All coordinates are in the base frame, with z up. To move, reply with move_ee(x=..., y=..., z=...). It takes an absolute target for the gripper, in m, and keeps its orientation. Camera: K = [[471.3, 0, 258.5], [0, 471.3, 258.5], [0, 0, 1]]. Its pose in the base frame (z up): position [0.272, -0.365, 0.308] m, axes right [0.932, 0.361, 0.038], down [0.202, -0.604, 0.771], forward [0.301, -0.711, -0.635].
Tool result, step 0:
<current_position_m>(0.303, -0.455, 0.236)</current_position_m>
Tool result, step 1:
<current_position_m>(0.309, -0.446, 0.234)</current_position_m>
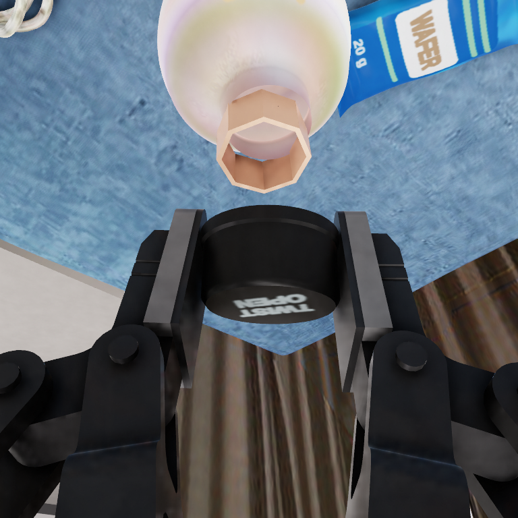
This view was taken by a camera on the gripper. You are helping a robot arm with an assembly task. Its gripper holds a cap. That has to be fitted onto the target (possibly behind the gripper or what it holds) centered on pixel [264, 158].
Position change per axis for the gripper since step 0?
(0.006, 0.009, -0.002)
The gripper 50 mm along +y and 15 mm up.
move_ee(x=0.309, y=-0.396, z=0.249)
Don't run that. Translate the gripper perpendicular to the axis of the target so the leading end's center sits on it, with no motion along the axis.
move_ee(x=0.310, y=-0.449, z=0.234)
